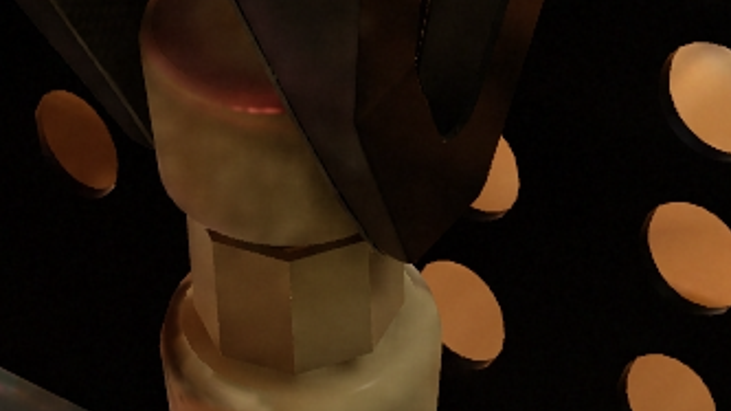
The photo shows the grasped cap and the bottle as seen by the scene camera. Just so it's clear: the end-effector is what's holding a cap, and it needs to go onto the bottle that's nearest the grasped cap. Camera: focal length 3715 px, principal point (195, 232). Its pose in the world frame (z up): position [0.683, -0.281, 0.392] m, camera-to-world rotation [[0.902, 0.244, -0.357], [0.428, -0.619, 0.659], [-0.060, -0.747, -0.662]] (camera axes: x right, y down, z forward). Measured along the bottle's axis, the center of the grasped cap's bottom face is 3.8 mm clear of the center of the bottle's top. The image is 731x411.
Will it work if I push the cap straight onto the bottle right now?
Yes. It's lined up and straight, so guide it straight on.

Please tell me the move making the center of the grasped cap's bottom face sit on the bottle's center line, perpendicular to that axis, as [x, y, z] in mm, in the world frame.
[-0.3, 0.1, 0.0]

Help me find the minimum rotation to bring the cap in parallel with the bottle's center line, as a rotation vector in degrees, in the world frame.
[-3, 1, 0]

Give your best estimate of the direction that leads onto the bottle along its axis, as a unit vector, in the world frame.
[0.00, 0.00, -1.00]

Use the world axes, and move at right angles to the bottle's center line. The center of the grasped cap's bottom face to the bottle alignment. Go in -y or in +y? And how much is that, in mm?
0 mm
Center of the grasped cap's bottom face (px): (293, 163)
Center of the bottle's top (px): (293, 189)
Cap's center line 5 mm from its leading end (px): (289, 127)
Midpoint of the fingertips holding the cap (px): (307, 165)
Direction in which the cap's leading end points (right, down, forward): [0.09, 0.72, 0.69]
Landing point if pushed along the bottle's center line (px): (294, 190)
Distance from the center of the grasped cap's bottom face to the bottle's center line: 0 mm
